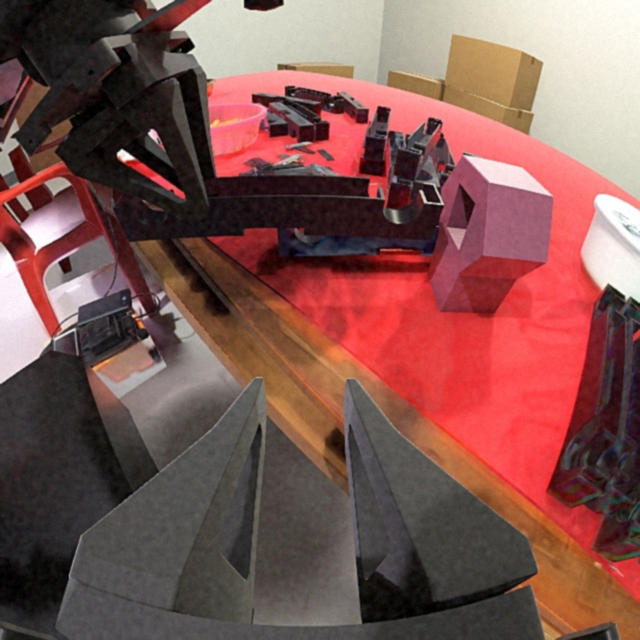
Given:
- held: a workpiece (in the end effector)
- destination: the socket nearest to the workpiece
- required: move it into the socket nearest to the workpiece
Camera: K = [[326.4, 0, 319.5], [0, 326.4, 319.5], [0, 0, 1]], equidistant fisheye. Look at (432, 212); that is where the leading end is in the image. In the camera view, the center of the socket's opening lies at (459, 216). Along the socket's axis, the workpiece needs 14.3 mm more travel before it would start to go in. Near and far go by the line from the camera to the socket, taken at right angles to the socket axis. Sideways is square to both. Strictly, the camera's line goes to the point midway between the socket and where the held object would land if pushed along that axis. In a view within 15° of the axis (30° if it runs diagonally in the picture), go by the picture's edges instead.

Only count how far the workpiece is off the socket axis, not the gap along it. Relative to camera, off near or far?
Far

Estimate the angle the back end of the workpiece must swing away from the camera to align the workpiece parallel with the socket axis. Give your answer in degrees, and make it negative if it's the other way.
1

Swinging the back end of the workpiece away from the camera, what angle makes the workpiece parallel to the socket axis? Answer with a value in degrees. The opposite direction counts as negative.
1

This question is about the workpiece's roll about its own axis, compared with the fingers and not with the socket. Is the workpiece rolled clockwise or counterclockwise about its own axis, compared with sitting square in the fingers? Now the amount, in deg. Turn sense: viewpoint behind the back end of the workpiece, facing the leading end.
Clockwise, 9 degrees

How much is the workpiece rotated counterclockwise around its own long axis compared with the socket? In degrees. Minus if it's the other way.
-9

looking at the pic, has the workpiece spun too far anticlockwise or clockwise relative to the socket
clockwise
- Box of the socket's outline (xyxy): [446, 182, 475, 250]
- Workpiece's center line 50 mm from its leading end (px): (352, 206)
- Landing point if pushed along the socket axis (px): (453, 214)
